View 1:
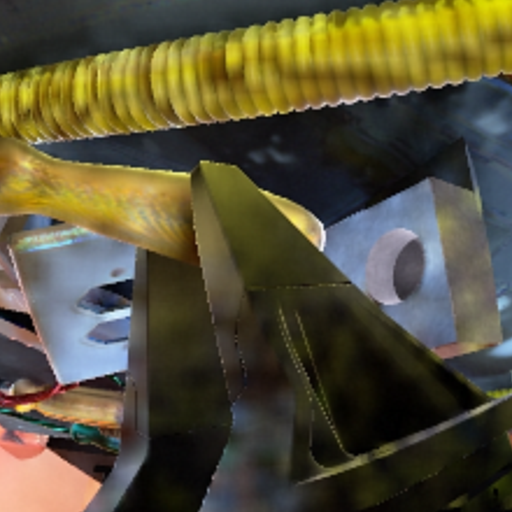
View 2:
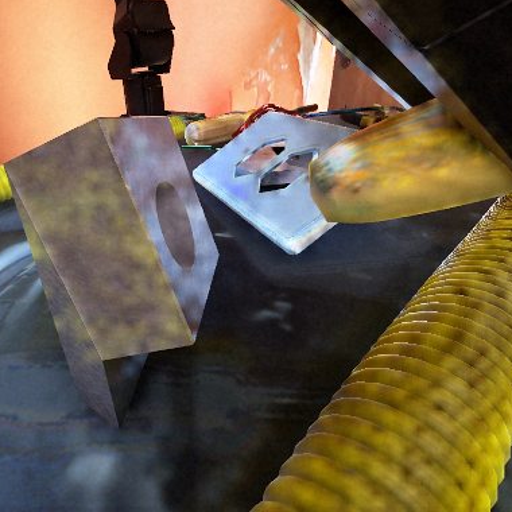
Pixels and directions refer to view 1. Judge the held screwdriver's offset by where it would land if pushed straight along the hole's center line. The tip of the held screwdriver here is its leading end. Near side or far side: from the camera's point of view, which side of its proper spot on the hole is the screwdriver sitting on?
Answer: Far side
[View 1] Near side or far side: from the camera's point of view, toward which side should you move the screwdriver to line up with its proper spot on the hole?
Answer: Near side
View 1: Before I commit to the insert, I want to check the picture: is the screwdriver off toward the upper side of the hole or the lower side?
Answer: It's off toward the upper side in the picture.
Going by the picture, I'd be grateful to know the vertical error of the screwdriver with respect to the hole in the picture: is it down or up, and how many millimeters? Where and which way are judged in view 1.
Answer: Up, 2.1 mm
